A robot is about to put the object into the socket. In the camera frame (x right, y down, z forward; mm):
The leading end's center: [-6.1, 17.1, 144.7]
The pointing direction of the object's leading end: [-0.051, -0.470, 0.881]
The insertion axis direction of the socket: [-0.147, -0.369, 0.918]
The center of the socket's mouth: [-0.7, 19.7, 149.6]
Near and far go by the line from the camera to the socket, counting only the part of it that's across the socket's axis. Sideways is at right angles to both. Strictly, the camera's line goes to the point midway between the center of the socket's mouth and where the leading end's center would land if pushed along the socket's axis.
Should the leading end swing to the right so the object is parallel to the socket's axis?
No

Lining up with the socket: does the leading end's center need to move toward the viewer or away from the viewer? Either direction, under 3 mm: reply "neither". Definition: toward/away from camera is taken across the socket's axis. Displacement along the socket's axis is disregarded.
Away

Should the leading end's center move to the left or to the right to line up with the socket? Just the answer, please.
Right

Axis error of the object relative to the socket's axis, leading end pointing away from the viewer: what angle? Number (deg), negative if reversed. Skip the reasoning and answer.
-5
